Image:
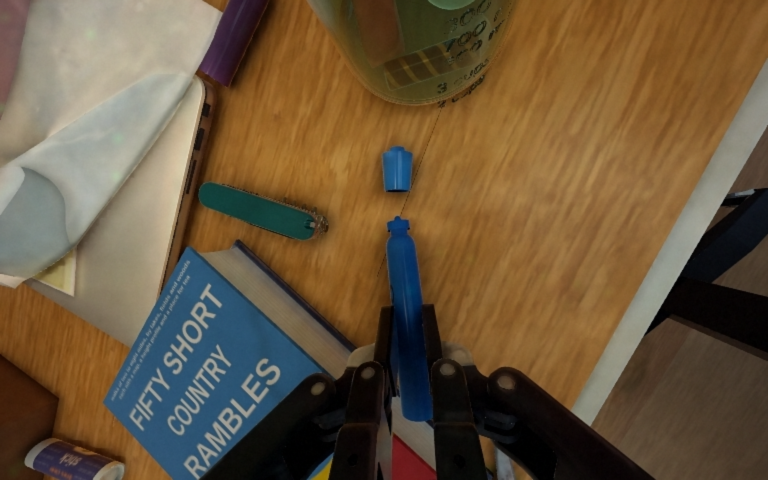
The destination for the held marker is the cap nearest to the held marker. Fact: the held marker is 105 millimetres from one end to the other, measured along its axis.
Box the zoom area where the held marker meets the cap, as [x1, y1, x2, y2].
[330, 180, 480, 330]
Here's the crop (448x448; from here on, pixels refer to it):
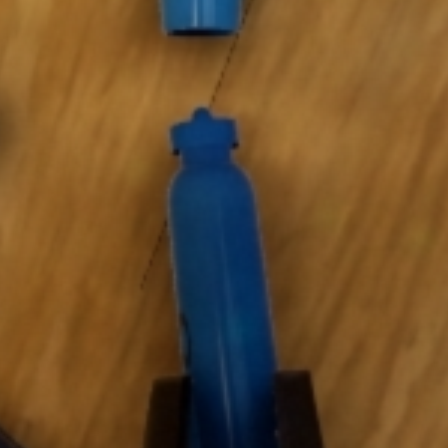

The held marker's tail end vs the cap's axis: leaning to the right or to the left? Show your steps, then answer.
Leading end at (200, 106)
50 mm back along its center line: (230, 372)
If it were straight, that would be at (200, 362)
The difference has a component of 29.7 px to the right
At about 5.27 px/mm, that's 29.7 / 5.27 = 5.6 mm
Its tail end leans asin(5.6 / 50) = 6° that way, so its leading end points to the left
Answer: Right

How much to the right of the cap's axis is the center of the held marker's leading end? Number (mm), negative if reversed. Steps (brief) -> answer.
Leading end at (200, 106), cap at (200, 33)
Gap along the axis ≈ 14.8 mm
Pushed straight in, it lands at (200, 28)
Its miss has a component of 0.1 px to the left
Scale that way ≈ 5.14 px/mm
Offset = 0.1 / 5.14 = 0.0 mm
Answer: 0.0

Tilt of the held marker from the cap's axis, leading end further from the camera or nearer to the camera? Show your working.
If it were straight, the held marker would be seen about 89° from end-on
It's seen about 78° from end-on
Its tail end leans 89 - 78 = 11° nearer to the camera, so its leading end points further from the camera
Answer: Further

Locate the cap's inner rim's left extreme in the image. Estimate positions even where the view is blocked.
(165, 33)

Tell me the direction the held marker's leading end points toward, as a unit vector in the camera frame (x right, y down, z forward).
[-0.11, -0.99, 0.11]

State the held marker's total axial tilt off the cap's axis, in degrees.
13 deg
